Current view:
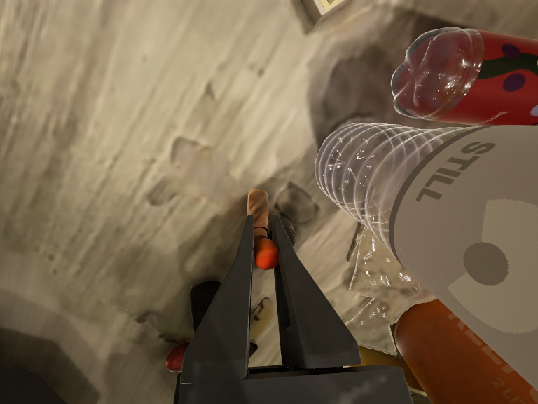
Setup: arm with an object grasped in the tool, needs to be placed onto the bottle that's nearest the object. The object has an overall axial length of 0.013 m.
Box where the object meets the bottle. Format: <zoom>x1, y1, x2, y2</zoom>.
<zoom>200, 190, 300, 290</zoom>
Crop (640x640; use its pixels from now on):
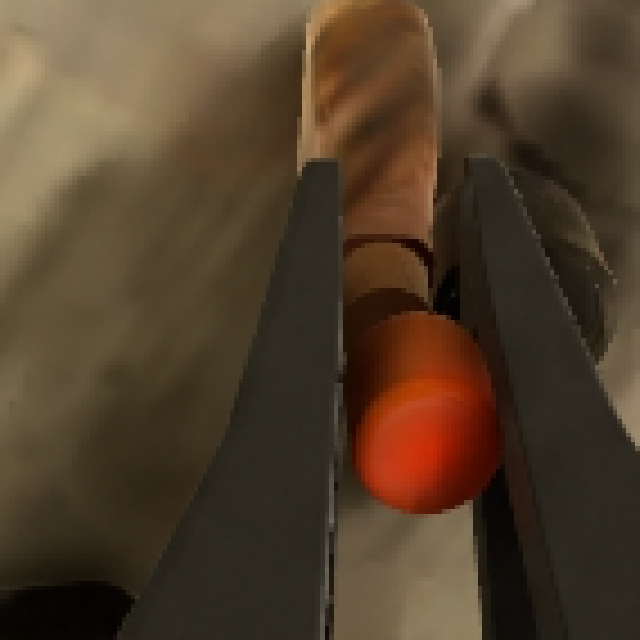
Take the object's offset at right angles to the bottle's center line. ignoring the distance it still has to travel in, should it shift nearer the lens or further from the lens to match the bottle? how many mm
further from the lens, 2.6 mm
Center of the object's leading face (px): (414, 375)
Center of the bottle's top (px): (387, 330)
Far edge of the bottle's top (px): (393, 372)
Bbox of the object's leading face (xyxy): [341, 307, 486, 441]
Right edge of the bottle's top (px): (436, 323)
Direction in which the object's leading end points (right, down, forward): [-0.10, -0.24, 0.96]
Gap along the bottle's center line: 12.1 mm
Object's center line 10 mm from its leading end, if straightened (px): (424, 443)
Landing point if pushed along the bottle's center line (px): (403, 304)
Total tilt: 6°
